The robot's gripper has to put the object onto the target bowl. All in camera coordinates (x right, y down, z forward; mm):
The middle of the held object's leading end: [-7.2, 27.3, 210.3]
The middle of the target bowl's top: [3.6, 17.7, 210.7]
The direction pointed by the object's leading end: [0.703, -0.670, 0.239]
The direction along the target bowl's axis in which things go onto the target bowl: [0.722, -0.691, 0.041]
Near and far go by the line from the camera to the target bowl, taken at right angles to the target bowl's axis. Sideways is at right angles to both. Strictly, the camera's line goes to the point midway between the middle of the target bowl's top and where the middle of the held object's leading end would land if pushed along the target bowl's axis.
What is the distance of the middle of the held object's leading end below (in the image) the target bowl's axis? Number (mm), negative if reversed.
-0.6
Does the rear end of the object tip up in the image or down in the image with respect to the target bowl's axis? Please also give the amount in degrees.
1° down
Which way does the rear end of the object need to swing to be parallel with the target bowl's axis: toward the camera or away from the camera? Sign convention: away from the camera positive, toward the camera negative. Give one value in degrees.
+11
